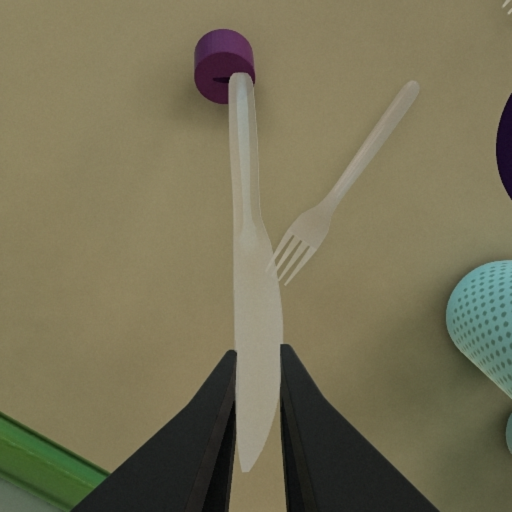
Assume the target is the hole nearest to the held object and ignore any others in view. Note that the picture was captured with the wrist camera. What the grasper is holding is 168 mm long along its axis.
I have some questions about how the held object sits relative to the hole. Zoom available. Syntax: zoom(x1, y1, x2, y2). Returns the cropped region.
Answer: zoom(170, 40, 290, 160)
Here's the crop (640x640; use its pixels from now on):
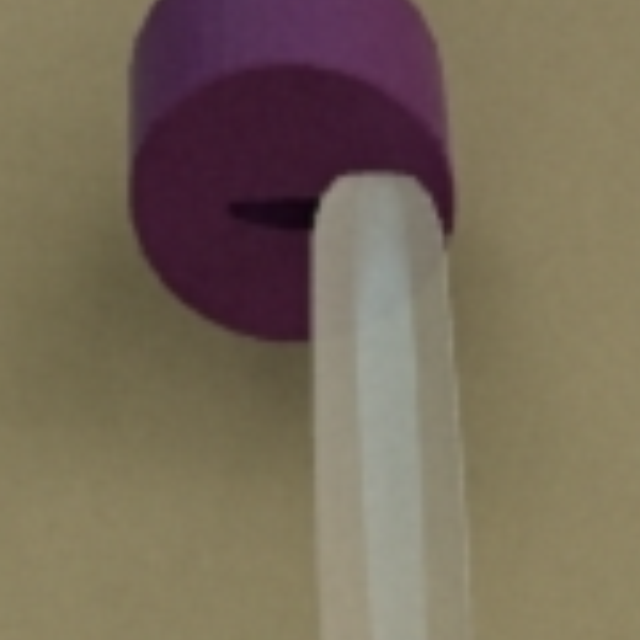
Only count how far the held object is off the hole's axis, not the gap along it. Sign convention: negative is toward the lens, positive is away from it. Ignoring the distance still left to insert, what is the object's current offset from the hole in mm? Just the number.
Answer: -6
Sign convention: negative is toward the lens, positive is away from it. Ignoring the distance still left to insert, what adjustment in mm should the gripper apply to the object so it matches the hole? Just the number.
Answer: 6
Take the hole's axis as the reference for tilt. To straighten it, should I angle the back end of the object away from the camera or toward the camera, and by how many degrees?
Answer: Away from the camera, 4 degrees
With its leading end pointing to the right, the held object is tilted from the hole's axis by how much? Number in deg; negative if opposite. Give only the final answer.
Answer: 1
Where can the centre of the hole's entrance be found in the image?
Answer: (293, 214)
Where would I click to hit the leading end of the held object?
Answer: (374, 175)
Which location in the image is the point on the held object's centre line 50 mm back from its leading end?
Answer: (398, 570)
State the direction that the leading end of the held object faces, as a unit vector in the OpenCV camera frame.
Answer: [-0.06, -0.88, 0.47]
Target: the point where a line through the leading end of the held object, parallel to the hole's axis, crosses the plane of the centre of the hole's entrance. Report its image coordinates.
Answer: (372, 153)
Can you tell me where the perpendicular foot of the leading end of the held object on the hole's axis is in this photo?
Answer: (294, 236)
